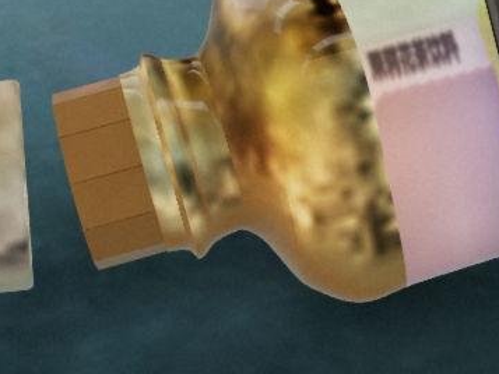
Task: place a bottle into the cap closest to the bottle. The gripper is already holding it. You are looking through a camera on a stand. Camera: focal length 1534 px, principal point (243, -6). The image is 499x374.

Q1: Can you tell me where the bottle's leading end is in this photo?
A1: (74, 182)

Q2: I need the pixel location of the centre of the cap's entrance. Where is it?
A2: (26, 184)

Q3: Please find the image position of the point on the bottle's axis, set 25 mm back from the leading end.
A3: (199, 146)

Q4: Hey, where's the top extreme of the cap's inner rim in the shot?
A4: (19, 90)

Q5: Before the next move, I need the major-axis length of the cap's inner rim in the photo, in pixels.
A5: 188

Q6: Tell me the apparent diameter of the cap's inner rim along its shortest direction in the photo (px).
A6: 0

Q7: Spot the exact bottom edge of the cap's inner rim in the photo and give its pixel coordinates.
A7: (33, 279)

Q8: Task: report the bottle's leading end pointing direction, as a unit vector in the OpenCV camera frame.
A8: [-0.96, 0.27, -0.08]

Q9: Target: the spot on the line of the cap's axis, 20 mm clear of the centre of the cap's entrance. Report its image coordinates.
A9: (129, 175)

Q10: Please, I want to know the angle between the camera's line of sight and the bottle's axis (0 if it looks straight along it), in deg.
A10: 87

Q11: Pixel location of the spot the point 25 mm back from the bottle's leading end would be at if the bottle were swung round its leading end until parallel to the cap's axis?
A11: (202, 171)

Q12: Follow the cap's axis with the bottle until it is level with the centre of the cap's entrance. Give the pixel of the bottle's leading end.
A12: (26, 186)

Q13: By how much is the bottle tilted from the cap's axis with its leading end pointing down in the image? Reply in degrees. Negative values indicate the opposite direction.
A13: 11

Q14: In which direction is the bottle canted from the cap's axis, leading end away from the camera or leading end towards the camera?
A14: away

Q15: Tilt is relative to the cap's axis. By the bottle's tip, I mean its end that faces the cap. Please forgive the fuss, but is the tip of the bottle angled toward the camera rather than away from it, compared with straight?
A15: No
